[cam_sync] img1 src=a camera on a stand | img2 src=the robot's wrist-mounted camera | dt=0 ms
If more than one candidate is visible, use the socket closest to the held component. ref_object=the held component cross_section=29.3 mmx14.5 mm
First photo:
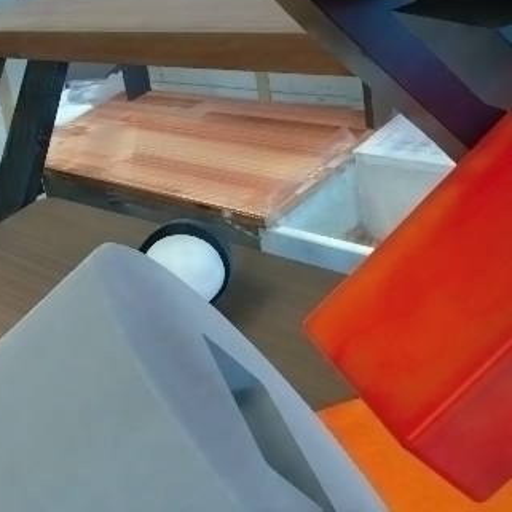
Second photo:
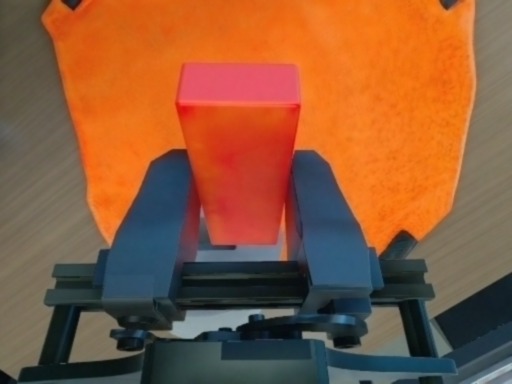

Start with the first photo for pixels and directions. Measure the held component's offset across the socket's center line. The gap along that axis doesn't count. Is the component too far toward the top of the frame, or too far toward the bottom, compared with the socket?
Too far toward the bottom

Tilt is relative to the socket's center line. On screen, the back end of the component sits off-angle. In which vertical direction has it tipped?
Up

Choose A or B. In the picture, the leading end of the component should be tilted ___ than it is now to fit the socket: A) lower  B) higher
B

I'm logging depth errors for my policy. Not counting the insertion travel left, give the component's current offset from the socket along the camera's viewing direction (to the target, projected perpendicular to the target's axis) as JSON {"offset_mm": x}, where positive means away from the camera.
{"offset_mm": -20.2}
